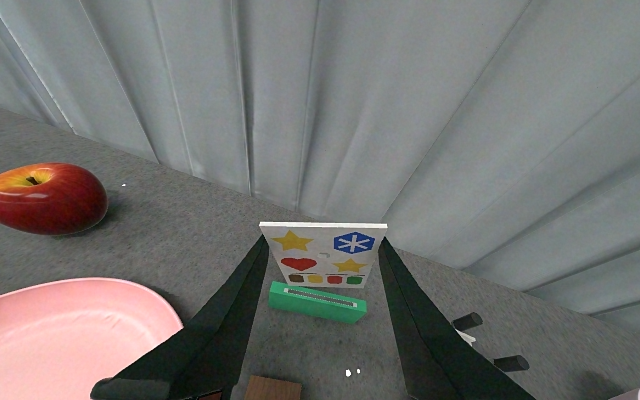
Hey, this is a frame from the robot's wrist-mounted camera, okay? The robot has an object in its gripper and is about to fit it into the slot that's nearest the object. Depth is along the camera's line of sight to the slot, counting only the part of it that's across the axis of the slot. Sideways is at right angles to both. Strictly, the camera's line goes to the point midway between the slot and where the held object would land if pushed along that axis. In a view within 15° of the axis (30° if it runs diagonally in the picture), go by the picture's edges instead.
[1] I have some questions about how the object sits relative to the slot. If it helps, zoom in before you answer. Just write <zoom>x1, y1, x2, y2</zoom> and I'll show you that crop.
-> <zoom>210, 150, 400, 340</zoom>
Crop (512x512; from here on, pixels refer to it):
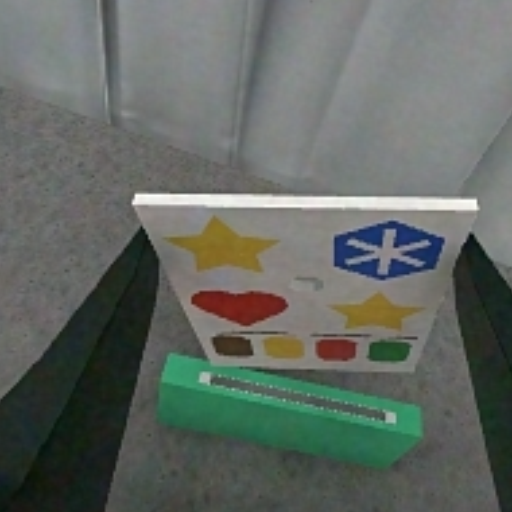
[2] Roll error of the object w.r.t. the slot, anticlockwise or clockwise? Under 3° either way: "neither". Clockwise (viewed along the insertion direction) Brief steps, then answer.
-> Across its leading end, its midline runs from (212, 361) to (412, 368)
Matched to the slot, that would run from (214, 353) to (412, 377)
So it's rolled about 5° anticlockwise
Answer: Anticlockwise
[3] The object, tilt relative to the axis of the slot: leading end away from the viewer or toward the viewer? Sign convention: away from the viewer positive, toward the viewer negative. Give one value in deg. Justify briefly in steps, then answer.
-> Leading end at (311, 365)
50 mm back along its center line: (308, 307)
If it were straight, that would be at (350, 295)
The difference has a component of 30.0 px toward the viewer
At about 2.99 px/mm, that's 30.0 / 2.99 = 10.0 mm
Its tail end leans asin(10.0 / 50) = 12° that way, so its leading end points away from the viewer
Answer: 12
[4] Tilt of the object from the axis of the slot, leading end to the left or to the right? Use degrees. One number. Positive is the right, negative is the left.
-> 10
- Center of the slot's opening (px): (298, 397)
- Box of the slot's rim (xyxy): [209, 374, 385, 421]
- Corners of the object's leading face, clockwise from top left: (213, 357), (411, 364), (412, 373), (212, 365)
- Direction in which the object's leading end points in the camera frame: [0.04, 0.66, 0.75]
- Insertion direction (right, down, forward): [-0.21, 0.71, 0.67]
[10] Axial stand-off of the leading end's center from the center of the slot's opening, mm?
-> Hard to tell from this far: about 18 to 43 mm. A closer look would settle it.
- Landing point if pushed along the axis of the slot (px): (292, 398)
